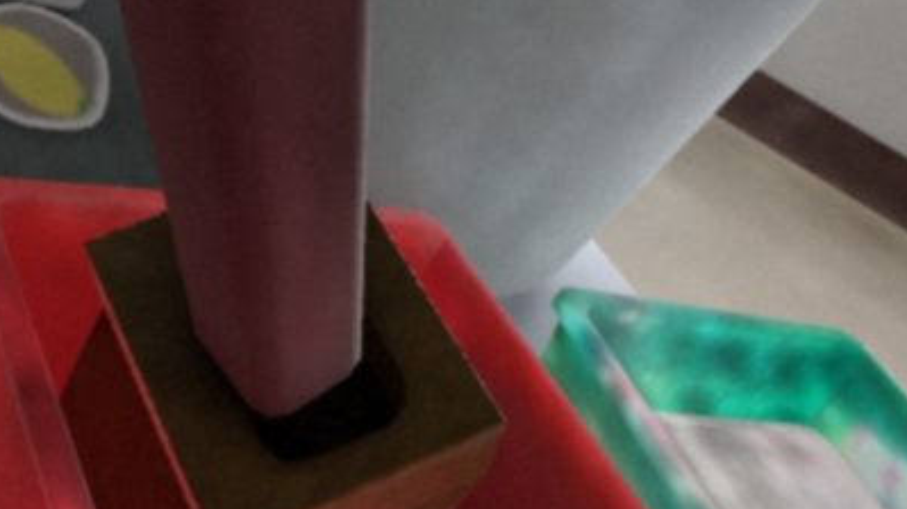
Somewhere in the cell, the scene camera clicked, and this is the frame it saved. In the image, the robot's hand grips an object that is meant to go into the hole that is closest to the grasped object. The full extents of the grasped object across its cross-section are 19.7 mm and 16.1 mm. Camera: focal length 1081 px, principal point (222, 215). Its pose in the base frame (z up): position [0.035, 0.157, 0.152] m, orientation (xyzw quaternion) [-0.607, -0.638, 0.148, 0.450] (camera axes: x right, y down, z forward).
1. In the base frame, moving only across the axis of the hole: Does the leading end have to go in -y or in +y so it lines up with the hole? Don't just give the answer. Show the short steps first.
Move right ≈ 4.1 mm, along [0.18, 0.88, 0.44]
Move away from the camera ≈ -3.2 mm, along [-0.95, 0.03, 0.33]
y: 4.1 × 0.88 + -3.2 × 0.03 = 3.5 mm
Answer: +y
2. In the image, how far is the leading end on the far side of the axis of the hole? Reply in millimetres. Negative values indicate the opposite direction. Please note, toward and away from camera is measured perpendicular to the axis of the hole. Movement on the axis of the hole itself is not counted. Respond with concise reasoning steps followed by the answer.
Leading end at (274, 336), hole at (307, 361)
Gap along the axis ≈ 0.5 mm
Pushed straight in, it lands at (274, 338)
Its miss has a component of 22.9 px away from the camera
Scale that way ≈ 7.12 px/mm
Offset = 22.9 / 7.12 = 3.2 mm
Answer: 3.2
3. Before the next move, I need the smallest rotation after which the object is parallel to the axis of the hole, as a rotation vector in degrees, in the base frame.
[-1, 1, 1]
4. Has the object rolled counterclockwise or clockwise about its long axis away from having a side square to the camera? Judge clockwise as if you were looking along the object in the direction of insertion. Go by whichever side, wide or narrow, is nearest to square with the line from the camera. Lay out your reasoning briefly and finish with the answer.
Across its leading end, its midline runs from (222, 370) to (325, 304)
Square to the camera, that would run from (212, 343) to (337, 330)
So it's rolled about 29° counterclockwise
Answer: Counterclockwise
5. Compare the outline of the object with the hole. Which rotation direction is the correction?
Clockwise
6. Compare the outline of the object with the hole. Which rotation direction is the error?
Counterclockwise
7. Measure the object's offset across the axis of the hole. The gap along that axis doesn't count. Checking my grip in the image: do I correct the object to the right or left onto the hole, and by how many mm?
Right, 4.1 mm
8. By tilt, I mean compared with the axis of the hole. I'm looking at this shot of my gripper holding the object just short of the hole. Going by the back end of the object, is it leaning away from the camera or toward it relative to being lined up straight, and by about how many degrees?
Away from the camera, 2°
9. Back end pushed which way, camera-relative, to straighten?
Toward the camera.
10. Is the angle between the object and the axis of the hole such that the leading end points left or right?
Right
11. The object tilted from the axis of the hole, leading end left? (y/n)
No
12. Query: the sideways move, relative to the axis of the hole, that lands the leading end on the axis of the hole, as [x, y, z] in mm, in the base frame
[3.8, 3.5, 0.7]
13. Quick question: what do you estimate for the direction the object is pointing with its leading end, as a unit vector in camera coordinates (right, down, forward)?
[0.09, 0.57, 0.82]
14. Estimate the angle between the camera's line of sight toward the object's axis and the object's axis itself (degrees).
28
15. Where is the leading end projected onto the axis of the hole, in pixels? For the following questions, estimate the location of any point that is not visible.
(307, 359)
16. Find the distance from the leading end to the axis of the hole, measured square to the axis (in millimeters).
5.2
